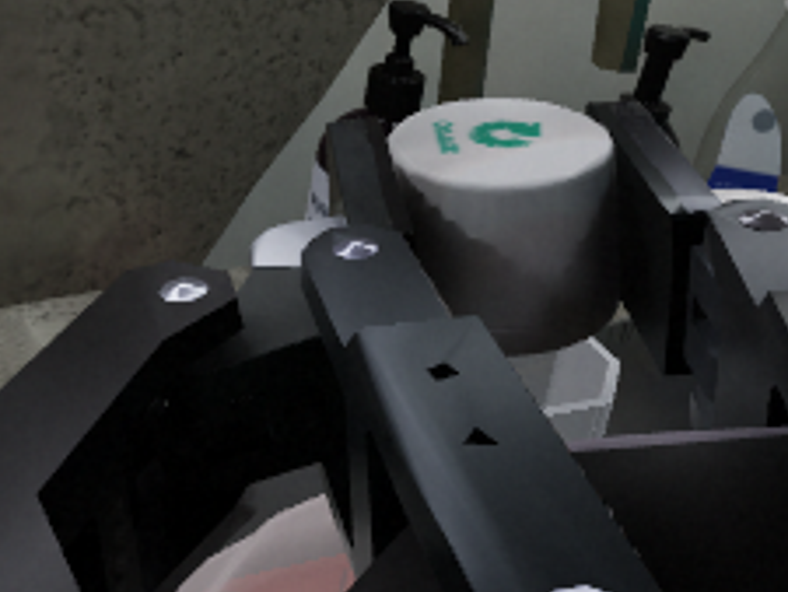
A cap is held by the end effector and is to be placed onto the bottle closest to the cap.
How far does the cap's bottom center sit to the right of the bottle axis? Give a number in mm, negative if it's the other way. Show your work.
Bottom at [498, 290], bottle at [524, 353]
Gap along the axis ≈ 6.7 mm
Pushed straight on, it lands at [488, 331]
Its miss has a component of 39.6 px to the left
Scale that way ≈ 7.37 px/mm
Offset = 39.6 / 7.37 = 5.4 mm
Answer: -5.4
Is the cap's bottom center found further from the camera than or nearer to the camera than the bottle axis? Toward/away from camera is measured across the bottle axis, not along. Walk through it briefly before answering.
Bottom at [498, 290], bottle at [524, 353]
Gap along the axis ≈ 6.7 mm
Pushed straight on, it lands at [488, 331]
Its miss has a component of 11.6 px further from the camera
Scale that way ≈ 3.75 px/mm
Offset = 11.6 / 3.75 = 3.1 mm
Answer: Further
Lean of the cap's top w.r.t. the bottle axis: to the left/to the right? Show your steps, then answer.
Bottom at [498, 290]
20 mm back along its center line: [499, 160]
If it were straight, that would be at [527, 161]
The difference has a component of 28.1 px to the left
At about 7.67 px/mm, that's 28.1 / 7.67 = 3.7 mm
Its top leans asin(3.7 / 20) = 11° that way, so its bottom points to the right
Answer: Left
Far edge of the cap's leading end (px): [512, 235]
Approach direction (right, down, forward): [-0.13, 0.92, 0.36]
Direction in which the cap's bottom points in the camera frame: [0.06, 0.93, 0.36]
